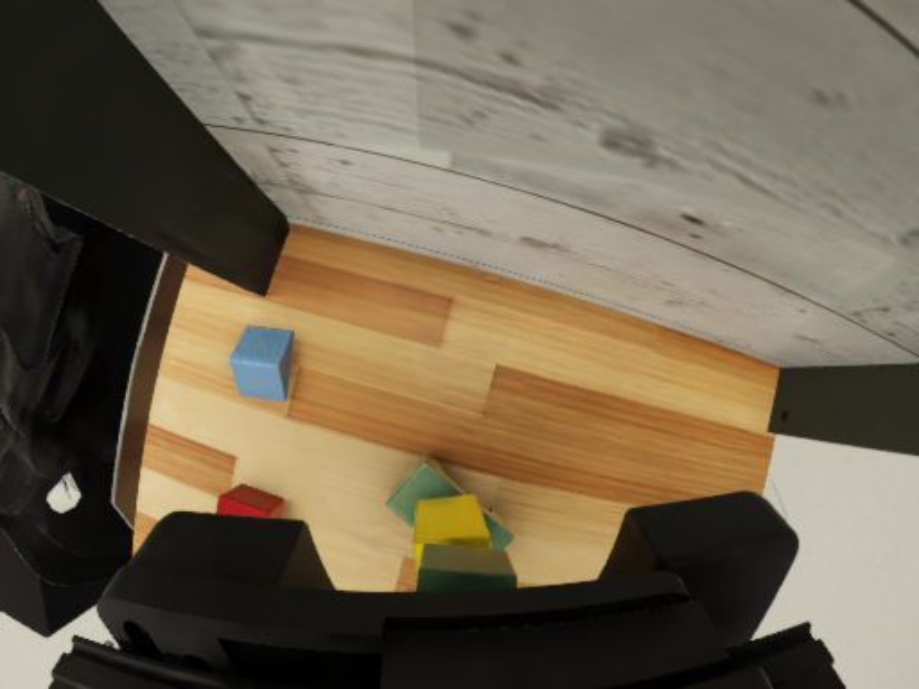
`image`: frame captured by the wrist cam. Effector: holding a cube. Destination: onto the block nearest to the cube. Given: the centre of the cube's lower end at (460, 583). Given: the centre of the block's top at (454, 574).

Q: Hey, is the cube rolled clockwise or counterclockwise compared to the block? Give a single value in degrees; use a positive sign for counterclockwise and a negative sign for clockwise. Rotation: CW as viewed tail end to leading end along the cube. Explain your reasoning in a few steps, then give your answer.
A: Across its leading end, its midline runs from (419, 579) to (502, 586)
Matched to the block, that would run from (419, 587) to (502, 578)
So it's rolled about 12° clockwise
=> -12
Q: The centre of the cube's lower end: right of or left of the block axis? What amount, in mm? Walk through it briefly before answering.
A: Leading end at (460, 583), block at (454, 574)
Gap along the axis ≈ 8.8 mm
Pushed straight on, it lands at (459, 573)
Its miss has a component of 4.6 px right
Scale that way ≈ 2.72 px/mm
Offset = 4.6 / 2.72 = 1.7 mm
=> Right, 1.7 mm
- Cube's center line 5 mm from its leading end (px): (461, 588)
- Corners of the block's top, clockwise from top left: (411, 543), (489, 534), (496, 602), (421, 610)
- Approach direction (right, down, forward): [-0.05, 0.05, 1.00]
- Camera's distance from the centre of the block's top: 18.3 cm
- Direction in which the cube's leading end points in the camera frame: [-0.03, 0.14, 0.99]
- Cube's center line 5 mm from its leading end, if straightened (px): (461, 589)
